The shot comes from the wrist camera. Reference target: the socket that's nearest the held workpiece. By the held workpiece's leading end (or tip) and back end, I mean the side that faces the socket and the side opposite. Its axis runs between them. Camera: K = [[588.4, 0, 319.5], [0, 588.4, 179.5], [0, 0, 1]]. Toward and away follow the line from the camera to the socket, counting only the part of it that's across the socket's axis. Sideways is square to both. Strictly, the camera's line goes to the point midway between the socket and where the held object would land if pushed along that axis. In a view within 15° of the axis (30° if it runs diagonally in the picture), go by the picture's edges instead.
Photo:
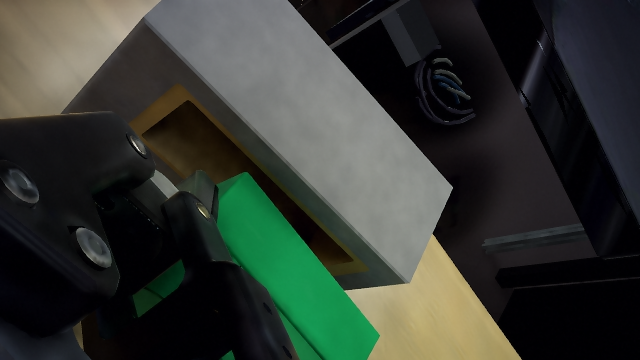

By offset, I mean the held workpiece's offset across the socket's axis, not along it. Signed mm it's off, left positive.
-20.1 mm

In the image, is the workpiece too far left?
No

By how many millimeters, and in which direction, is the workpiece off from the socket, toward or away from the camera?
8.4 mm away from the camera

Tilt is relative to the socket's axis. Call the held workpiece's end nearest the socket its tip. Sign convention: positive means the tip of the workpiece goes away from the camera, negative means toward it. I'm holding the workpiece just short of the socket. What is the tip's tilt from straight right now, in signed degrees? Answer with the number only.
6

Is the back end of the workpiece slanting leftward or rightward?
It slants leftward.
